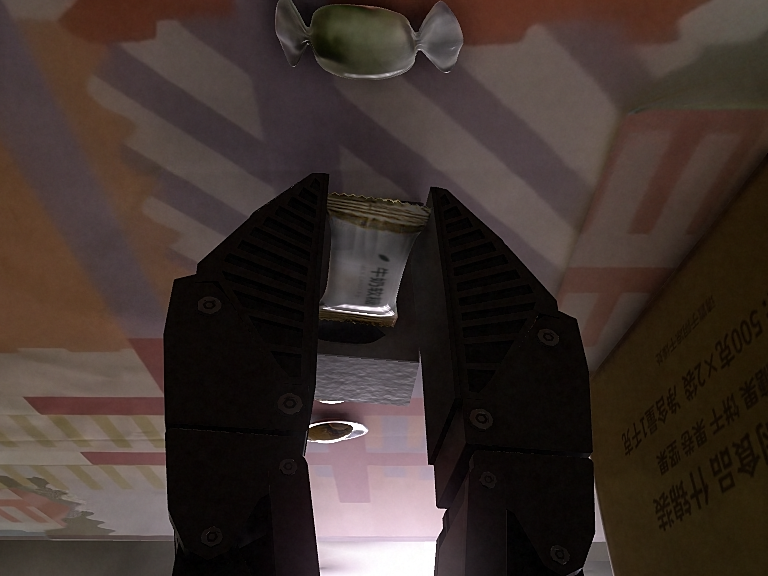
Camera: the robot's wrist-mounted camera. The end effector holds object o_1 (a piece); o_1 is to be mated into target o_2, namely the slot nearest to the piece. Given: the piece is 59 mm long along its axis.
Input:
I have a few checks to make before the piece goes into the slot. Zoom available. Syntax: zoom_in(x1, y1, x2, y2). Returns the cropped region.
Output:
zoom_in(240, 170, 490, 420)
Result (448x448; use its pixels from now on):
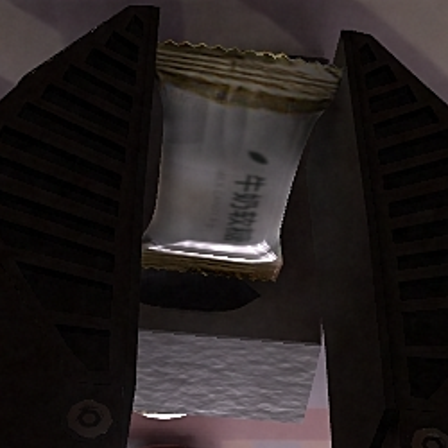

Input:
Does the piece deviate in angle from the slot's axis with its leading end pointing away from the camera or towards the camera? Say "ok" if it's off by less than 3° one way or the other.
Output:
ok

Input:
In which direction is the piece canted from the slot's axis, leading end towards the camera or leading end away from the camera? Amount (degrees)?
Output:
0.9° towards

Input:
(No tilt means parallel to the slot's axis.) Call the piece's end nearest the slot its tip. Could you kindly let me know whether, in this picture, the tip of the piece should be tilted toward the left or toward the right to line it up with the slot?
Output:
The tip should be tilted toward the right.

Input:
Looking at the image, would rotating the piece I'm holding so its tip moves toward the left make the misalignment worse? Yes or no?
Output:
Yes

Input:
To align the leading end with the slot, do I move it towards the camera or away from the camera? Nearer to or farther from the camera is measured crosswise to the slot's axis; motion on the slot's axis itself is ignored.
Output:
Towards

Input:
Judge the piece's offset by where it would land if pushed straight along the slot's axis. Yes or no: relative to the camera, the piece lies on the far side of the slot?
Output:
Yes
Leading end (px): (205, 273)
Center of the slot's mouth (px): (187, 288)
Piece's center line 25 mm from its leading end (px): (221, 190)
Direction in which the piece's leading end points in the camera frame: [-0.14, 0.57, 0.81]
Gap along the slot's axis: 2.1 mm
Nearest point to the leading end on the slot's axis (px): (188, 282)
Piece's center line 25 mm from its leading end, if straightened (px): (210, 191)
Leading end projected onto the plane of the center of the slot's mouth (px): (204, 280)
